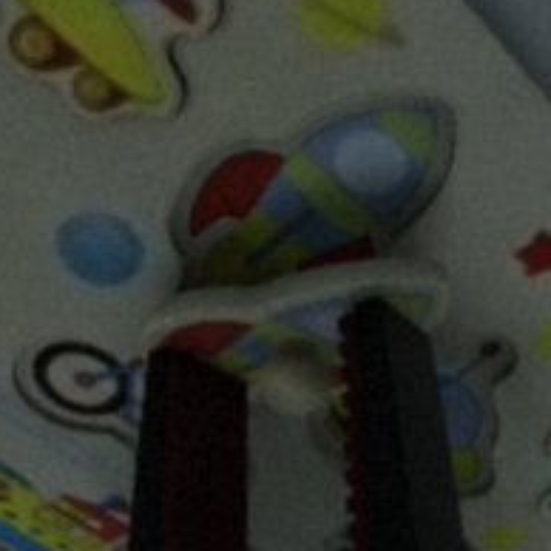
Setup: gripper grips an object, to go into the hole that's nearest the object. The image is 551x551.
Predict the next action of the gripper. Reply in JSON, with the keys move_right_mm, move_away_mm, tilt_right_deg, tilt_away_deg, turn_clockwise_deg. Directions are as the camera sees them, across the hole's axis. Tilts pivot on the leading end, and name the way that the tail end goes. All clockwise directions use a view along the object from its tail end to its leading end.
{"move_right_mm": 3.6, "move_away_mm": -12.0, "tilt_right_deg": -2, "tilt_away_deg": -25, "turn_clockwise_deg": 0}
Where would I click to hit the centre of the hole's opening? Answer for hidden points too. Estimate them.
(307, 222)
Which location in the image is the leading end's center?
(284, 331)
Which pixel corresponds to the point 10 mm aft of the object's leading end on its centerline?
(284, 381)
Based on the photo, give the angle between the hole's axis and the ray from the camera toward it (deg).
32
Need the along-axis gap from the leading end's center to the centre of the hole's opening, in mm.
20.0
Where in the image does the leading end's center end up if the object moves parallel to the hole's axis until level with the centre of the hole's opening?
(287, 269)
